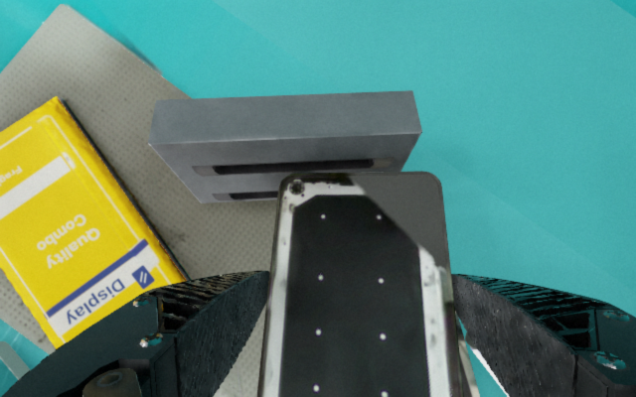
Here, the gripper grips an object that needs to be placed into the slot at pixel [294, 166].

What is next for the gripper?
Tilt the object's back end 6 degrees to the right and 2 degrees toward the viewer, pivoting on its leading end. Turn it 9 degrees clockwise, as seen from its back end. Move the object 31.0 mm to the left and 1.9 mm away from the viewer. Then push it straight in.
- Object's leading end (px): (357, 173)
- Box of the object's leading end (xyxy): [289, 170, 431, 176]
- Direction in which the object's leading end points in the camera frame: [0.05, -0.93, 0.36]
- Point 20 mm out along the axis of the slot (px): (295, 202)
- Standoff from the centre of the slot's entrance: 7.8 mm
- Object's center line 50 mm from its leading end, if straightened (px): (369, 276)
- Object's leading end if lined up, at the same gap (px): (295, 180)
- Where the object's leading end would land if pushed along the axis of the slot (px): (355, 160)
